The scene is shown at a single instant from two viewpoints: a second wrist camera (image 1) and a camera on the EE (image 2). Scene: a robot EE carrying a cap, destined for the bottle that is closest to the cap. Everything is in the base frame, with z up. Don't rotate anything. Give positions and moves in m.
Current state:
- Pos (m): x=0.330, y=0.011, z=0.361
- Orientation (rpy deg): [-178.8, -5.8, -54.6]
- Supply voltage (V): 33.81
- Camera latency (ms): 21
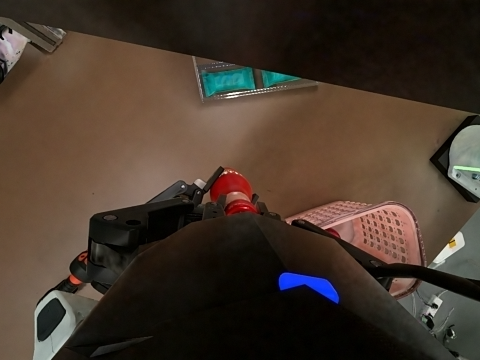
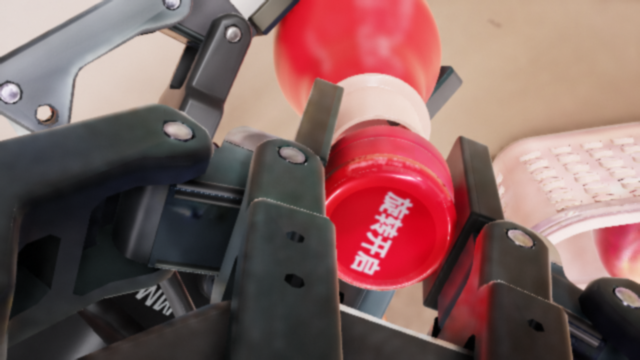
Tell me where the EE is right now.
x=0.330, y=0.011, z=0.361
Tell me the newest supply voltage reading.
33.81 V
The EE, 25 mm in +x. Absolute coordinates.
x=0.355, y=0.011, z=0.361
